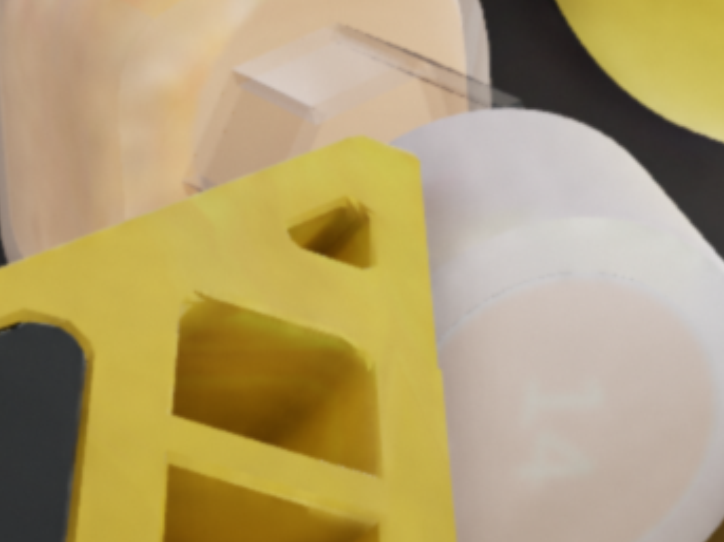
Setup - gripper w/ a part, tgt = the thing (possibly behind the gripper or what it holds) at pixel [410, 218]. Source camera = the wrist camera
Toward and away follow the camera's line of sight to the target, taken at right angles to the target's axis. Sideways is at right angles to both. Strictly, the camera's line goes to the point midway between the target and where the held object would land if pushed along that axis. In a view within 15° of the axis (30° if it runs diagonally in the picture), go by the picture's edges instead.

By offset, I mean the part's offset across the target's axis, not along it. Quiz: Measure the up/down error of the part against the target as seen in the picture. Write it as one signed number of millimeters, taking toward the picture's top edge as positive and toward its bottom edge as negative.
-2.4 mm

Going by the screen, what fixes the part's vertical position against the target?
Bring it higher

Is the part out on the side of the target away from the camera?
Yes

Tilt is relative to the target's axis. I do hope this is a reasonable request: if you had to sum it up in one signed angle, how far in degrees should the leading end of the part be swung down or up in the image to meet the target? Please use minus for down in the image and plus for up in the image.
-13.8°

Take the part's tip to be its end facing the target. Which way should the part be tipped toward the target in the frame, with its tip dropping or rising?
dropping

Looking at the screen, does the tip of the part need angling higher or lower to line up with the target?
Lower

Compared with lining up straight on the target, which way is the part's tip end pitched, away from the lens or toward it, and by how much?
Away from the lens, 6.2°

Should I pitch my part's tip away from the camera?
No.
